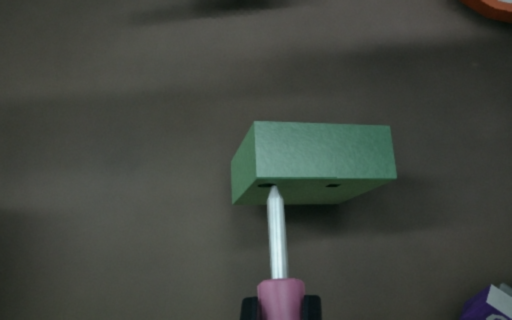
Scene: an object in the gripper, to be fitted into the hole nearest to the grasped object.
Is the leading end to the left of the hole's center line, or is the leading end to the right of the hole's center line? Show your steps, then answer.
Leading end at (274, 186), hole at (267, 185)
Gap along the axis ≈ 1.6 mm
Pushed straight in, it lands at (273, 182)
Its miss has a component of 7.0 px right
Scale that way ≈ 2.16 px/mm
Offset = 7.0 / 2.16 = 3.2 mm
So: Right
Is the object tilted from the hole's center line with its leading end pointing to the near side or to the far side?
Far side
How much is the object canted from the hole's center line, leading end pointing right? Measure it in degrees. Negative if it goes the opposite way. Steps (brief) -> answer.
Leading end at (274, 186)
50 mm back along its center line: (281, 301)
If it were straight, that would be at (280, 301)
The difference has a component of 1.0 px right
At about 2.42 px/mm, that's 1.0 / 2.42 = 0.4 mm
Its rear end leans asin(0.4 / 50) = 0° that way
So: 0
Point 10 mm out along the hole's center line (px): (268, 206)
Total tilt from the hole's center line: 10 degrees
